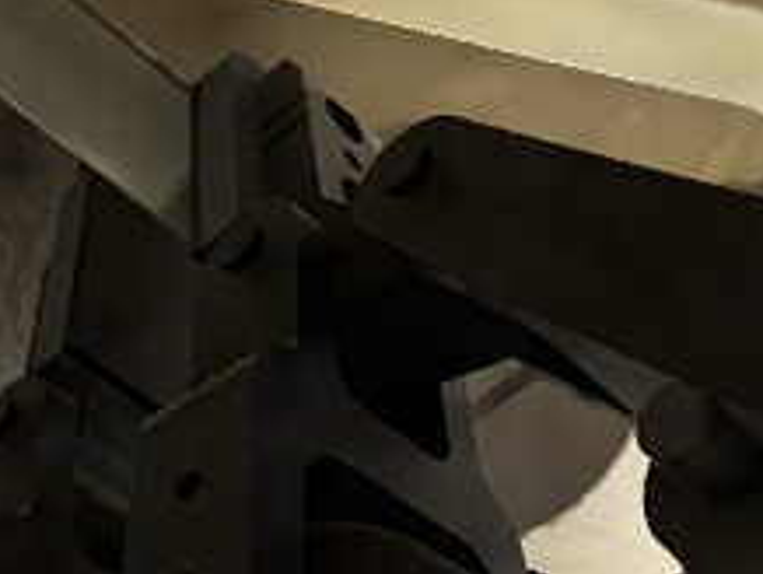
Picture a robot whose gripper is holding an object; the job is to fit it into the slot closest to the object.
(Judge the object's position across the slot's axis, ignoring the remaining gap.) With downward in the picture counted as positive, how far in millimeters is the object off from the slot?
+2.0 mm
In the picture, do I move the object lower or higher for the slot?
Move it higher in the picture.
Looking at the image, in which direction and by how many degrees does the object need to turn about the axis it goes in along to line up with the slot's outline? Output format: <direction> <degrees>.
clockwise 9
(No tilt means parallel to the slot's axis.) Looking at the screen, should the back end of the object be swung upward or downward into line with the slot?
downward
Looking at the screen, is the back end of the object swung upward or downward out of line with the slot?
upward
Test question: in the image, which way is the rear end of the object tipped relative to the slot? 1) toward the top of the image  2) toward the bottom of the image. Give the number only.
1
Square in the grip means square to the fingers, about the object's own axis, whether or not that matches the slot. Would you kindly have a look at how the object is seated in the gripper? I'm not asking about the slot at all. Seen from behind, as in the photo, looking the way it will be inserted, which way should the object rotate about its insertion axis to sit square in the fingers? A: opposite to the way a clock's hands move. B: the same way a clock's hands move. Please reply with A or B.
B
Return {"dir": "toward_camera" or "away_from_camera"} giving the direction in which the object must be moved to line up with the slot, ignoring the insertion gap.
{"dir": "away_from_camera"}
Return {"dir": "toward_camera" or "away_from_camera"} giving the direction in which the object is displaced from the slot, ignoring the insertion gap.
{"dir": "toward_camera"}
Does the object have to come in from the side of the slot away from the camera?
No
